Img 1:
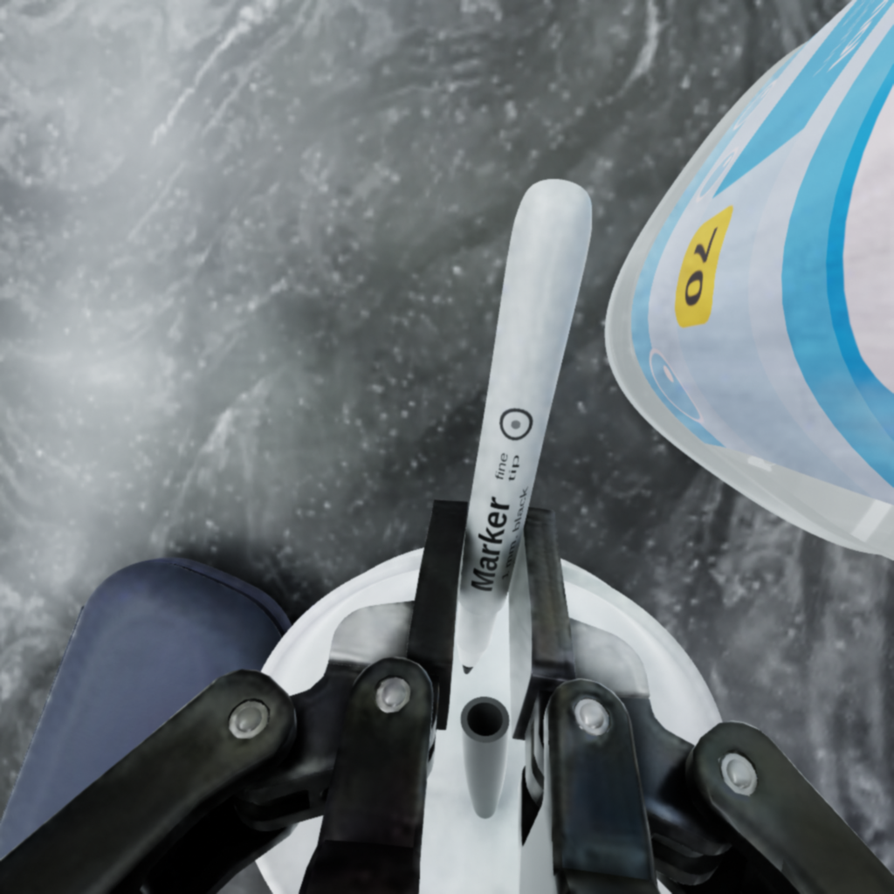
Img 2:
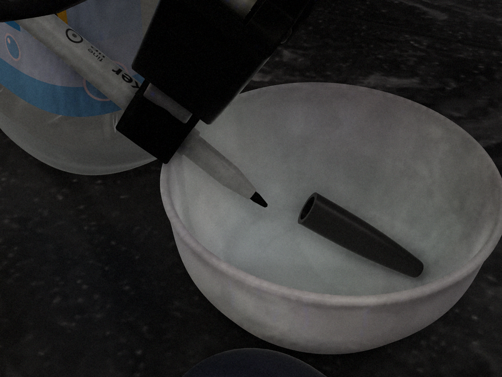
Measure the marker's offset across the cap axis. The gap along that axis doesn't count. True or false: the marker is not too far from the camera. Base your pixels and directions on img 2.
True

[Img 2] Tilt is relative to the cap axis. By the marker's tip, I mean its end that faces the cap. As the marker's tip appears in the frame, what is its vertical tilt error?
Tip tilted down

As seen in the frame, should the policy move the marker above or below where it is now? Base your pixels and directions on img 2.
Above

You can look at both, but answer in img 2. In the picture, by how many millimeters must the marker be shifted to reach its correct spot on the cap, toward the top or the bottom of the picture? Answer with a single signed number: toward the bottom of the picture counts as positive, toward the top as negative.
-6.6 mm

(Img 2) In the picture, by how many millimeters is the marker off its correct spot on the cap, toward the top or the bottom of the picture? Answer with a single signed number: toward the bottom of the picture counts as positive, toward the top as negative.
+6.6 mm
